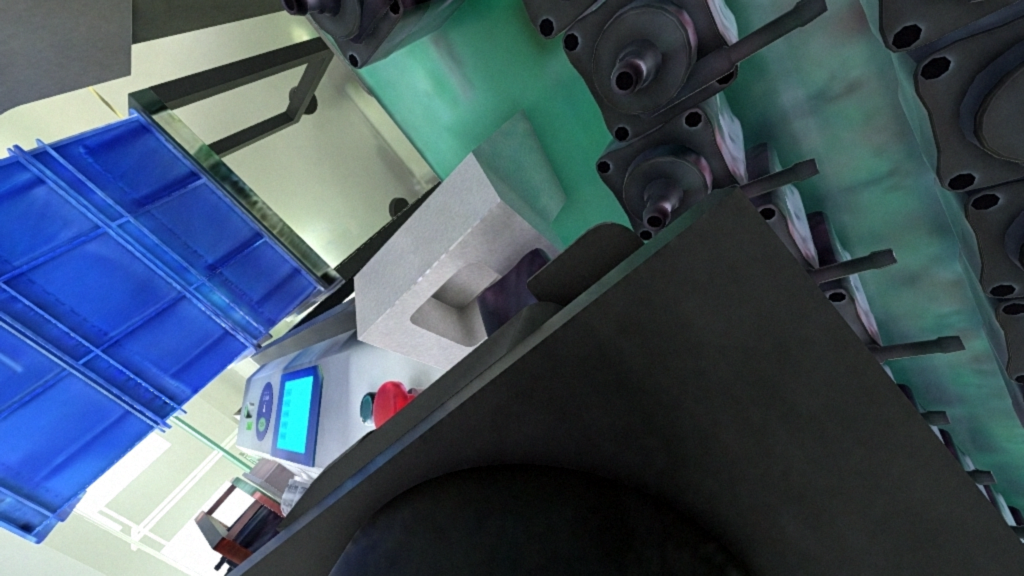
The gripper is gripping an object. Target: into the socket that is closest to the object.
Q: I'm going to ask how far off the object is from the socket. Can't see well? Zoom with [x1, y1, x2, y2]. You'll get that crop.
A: [310, 150, 680, 520]
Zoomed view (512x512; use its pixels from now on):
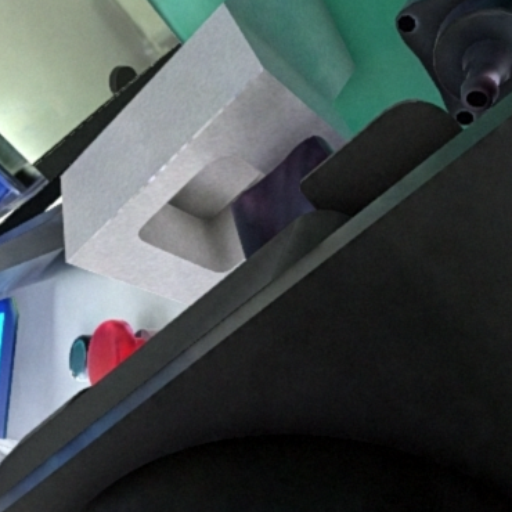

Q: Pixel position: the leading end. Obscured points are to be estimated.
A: (302, 192)

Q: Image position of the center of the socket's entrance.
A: (224, 219)

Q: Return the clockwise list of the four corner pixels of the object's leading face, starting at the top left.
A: (223, 207), (313, 128), (373, 179), (292, 244)

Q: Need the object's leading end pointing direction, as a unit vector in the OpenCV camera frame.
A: [-0.33, -0.68, 0.65]

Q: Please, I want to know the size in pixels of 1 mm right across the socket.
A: 2.9

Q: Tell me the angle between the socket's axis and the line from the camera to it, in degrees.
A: 47.3°

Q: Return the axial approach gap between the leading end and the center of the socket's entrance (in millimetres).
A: 6.2 mm

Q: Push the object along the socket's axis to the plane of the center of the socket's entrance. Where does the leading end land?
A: (295, 180)

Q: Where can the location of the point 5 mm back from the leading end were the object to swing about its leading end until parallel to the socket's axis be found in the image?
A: (307, 202)

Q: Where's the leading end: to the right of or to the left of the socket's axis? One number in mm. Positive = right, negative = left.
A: 27.6

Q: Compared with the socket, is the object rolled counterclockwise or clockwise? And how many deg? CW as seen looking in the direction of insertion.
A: Clockwise, 0.9°

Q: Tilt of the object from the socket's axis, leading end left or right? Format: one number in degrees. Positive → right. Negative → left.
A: 0.0

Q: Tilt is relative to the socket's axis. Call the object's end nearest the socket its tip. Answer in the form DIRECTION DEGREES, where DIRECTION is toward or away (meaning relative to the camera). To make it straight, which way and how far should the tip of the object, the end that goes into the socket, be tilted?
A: away 2.6

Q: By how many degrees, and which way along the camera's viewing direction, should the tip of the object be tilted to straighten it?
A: 2.6° away from the camera

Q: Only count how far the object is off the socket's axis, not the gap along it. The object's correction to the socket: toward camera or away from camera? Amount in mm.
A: Away from camera, 2.9 mm.

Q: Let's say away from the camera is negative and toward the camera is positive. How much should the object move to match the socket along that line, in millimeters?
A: -2.9 mm

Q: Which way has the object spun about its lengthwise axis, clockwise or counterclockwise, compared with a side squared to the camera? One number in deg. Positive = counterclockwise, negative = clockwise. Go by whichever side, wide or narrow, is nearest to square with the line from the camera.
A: 18.6
